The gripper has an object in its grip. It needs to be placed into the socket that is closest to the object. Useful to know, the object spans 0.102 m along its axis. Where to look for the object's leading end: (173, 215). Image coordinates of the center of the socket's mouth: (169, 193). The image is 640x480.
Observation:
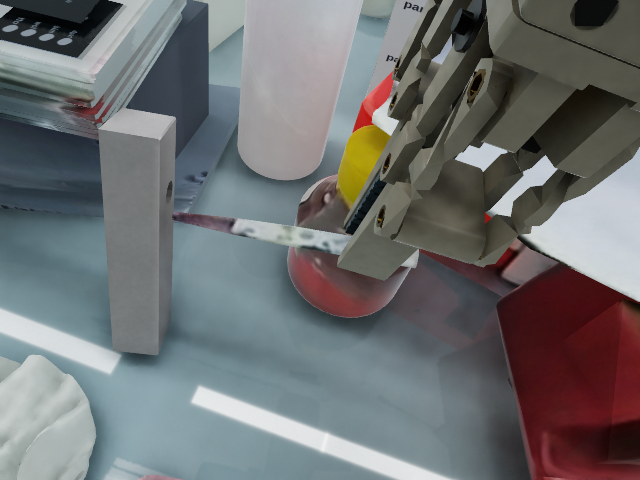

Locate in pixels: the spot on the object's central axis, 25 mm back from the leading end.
(232, 225)
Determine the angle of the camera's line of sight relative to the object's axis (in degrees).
70
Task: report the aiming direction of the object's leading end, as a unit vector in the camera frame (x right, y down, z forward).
[-0.98, -0.17, 0.04]
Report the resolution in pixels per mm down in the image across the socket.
2.4
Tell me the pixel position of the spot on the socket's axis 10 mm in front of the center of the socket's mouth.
(193, 197)
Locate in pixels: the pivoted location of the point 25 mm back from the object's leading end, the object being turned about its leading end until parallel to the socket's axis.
(234, 224)
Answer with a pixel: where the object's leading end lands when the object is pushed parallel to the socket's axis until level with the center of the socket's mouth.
(165, 214)
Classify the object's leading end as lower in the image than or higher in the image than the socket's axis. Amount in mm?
8.9 mm lower
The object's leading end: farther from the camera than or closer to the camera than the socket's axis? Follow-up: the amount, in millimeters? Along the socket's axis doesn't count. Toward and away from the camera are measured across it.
2.5 mm closer
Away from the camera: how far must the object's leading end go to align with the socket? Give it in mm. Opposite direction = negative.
2.5
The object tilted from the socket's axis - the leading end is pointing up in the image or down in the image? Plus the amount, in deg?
1° up
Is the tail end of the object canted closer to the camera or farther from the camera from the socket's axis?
closer
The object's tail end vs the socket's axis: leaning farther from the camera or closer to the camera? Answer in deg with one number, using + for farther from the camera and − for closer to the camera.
-10
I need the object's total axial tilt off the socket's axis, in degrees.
10
